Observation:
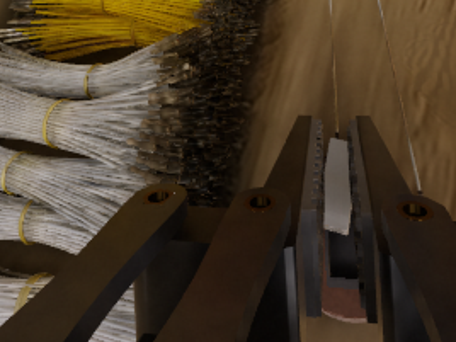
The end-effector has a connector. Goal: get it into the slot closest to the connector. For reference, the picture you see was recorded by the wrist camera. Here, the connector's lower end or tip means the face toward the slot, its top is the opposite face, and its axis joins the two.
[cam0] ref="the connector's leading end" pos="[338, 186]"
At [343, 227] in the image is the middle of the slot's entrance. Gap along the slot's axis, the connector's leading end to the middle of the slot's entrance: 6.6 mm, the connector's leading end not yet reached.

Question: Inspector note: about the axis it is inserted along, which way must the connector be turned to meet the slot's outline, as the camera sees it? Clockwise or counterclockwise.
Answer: counterclockwise
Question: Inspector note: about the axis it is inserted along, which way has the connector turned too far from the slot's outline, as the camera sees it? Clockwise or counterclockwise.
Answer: clockwise
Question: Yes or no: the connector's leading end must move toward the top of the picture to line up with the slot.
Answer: No
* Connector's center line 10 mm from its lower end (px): [338, 177]
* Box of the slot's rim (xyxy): [326, 181, 364, 279]
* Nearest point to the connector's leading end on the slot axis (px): [343, 222]
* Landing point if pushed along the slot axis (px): [339, 192]
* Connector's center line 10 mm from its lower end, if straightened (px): [337, 177]
